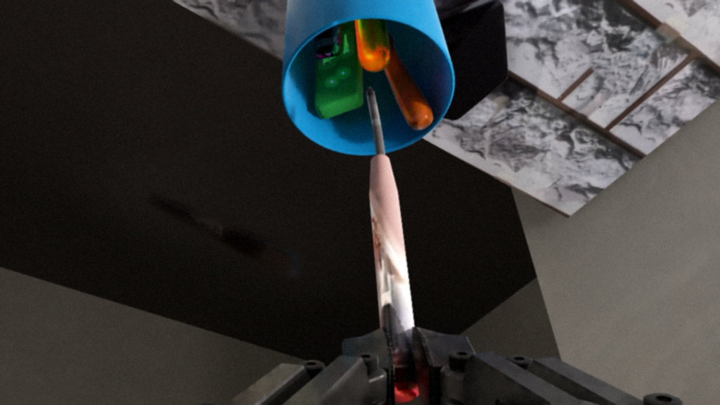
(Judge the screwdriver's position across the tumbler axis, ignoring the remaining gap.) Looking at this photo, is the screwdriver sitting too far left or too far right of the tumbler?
It's sitting too far right.
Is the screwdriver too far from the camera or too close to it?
Too close to the camera, by 4.0 mm.
